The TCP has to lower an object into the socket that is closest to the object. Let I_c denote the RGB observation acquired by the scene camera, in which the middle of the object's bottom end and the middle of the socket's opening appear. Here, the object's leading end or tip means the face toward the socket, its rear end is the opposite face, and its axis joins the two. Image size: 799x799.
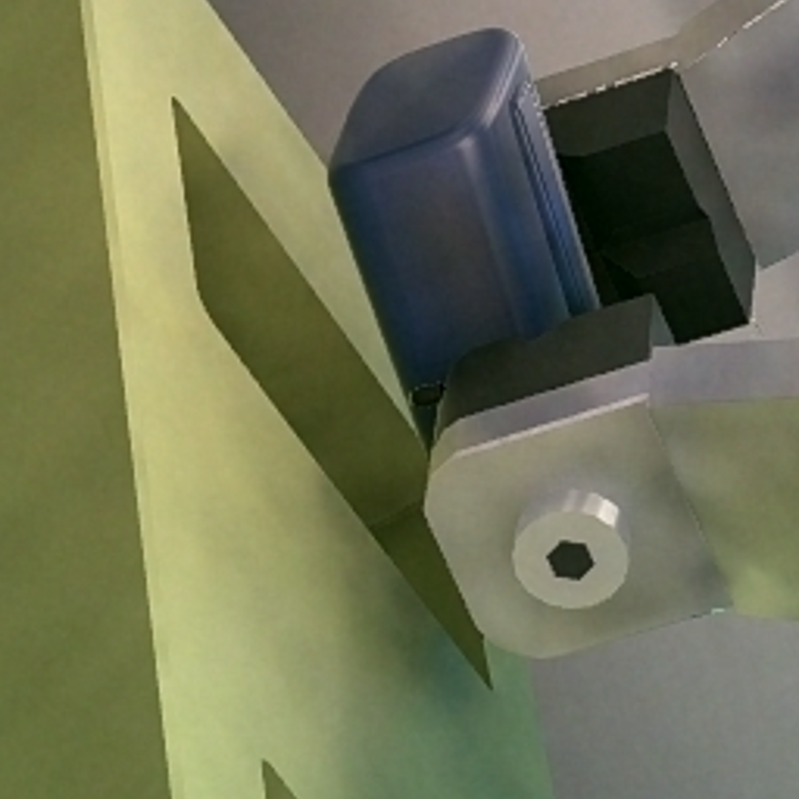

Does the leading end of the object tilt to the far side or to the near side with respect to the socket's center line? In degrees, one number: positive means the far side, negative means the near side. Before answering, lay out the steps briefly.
If it were straight, the object would be seen about 78° from end-on
It's seen about 76° from end-on
Its rear end leans 78 - 76 = 2° to the near side, so its leading end points to the far side
=> 2

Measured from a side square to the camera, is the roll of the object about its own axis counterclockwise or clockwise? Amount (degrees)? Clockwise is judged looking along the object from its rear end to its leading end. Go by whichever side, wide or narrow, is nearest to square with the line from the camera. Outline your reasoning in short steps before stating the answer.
Across its leading end, its midline runs from (333, 121) to (496, 583)
Square to the camera, that would run from (351, 104) to (481, 606)
So it's rolled about 20° counterclockwise
=> counterclockwise, 20 deg

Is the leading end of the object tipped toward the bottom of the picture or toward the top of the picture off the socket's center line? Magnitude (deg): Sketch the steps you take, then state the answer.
Leading end at (416, 355)
10 mm back along its center line: (546, 321)
If it were straight, that would be at (535, 291)
The difference has a component of 31.8 px toward the bottom of the picture
At about 13.81 px/mm, that's 31.8 / 13.81 = 2.3 mm
Its rear end leans asin(2.3 / 10) = 13° that way, so its leading end points toward the top of the picture
=> up, 13 deg

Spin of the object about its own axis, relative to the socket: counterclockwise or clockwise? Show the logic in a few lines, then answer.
Across its leading end, its midline runs from (333, 121) to (496, 583)
Matched to the socket, that would run from (326, 155) to (502, 546)
So it's rolled about 16° clockwise
=> clockwise

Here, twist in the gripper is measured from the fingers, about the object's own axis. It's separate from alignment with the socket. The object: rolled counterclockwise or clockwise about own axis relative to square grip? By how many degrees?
clockwise, 9 deg

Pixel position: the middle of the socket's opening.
(332, 396)

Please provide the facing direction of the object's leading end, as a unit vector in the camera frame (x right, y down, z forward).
[-0.94, 0.25, 0.24]

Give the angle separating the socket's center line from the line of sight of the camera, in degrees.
77 deg

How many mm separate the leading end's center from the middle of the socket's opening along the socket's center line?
6.9 mm

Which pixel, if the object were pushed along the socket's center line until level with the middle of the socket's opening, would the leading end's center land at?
(334, 399)

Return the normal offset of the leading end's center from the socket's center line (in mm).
0.3 mm
